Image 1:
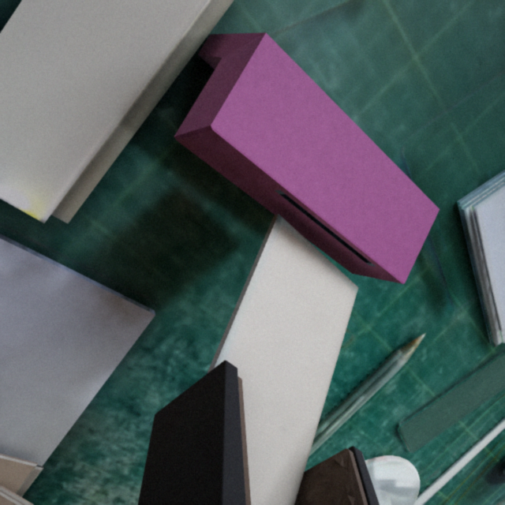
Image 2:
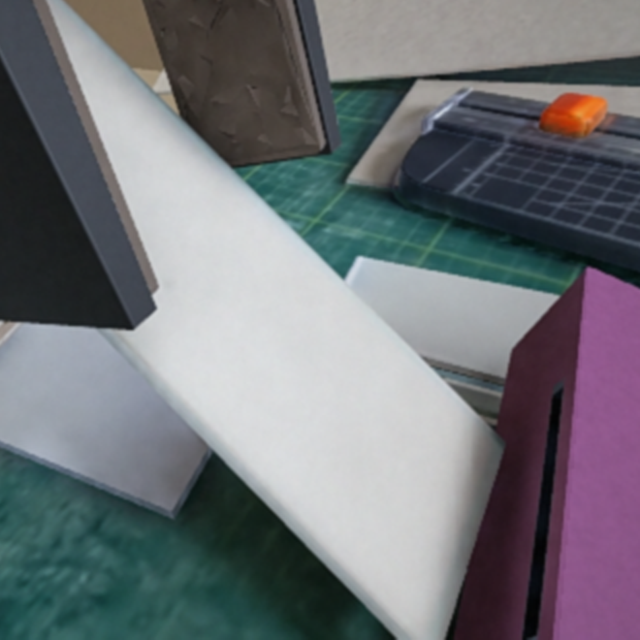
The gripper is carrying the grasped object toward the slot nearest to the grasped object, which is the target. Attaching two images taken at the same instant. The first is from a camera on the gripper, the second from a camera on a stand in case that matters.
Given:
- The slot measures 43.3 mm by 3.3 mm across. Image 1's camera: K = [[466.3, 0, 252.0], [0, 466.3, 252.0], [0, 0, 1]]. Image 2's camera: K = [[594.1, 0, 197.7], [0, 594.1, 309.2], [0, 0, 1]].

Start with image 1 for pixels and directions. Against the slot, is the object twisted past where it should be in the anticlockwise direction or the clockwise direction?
anticlockwise
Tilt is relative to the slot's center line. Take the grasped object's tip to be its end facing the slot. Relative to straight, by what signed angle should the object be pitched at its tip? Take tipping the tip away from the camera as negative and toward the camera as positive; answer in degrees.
+20°
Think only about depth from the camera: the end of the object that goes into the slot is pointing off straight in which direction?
Away from the camera
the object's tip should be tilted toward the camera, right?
yes
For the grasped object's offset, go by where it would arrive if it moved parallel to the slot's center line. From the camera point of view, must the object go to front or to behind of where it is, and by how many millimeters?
To front, 11.3 mm
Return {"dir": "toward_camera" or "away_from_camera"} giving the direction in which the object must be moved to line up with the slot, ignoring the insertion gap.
{"dir": "toward_camera"}
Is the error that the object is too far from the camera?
Yes
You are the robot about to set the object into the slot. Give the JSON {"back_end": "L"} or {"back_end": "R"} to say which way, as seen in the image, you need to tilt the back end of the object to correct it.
{"back_end": "L"}
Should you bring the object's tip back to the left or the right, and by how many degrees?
The right, 7°
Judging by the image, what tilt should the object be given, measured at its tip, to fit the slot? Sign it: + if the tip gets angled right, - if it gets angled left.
7°
